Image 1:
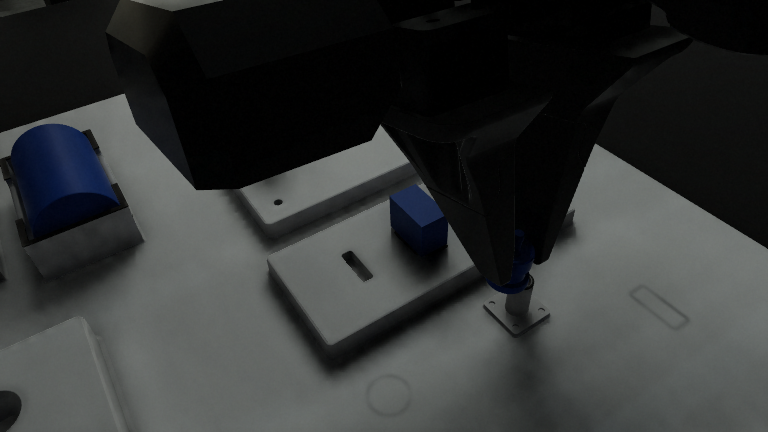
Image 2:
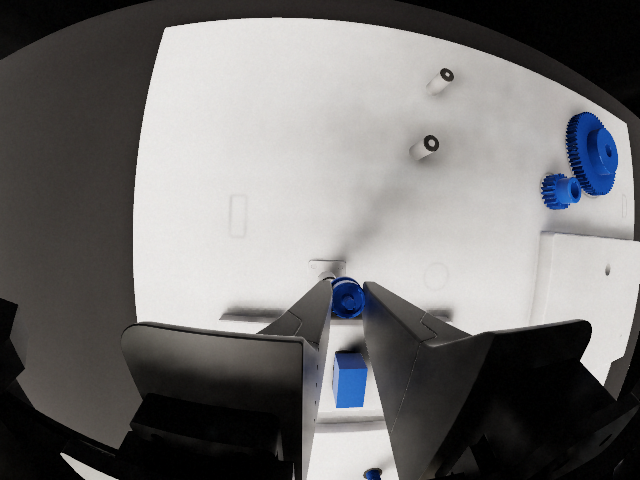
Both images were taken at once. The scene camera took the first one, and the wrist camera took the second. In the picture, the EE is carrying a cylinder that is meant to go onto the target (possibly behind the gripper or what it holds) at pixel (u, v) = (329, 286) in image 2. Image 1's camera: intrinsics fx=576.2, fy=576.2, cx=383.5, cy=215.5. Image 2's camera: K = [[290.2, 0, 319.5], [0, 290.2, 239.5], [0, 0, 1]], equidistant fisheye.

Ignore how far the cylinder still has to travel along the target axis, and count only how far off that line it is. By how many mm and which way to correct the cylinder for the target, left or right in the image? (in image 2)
5 mm left
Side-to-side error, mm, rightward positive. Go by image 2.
5 mm
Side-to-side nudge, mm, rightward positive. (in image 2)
-5 mm
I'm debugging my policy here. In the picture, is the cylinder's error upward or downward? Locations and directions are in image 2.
Downward
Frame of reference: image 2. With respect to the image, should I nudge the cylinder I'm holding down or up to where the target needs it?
up
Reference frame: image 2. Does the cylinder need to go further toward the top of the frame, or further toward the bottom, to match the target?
Further toward the top
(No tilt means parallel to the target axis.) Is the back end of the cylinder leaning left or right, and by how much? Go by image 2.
Left, 3°
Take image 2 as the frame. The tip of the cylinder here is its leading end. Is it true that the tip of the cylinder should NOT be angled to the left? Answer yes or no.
no
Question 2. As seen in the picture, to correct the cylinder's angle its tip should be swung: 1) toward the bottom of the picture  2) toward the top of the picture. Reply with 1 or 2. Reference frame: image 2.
2
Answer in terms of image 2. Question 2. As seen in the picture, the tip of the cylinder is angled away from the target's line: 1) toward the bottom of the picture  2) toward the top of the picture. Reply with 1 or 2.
1
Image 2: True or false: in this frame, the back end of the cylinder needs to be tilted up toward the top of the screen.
False
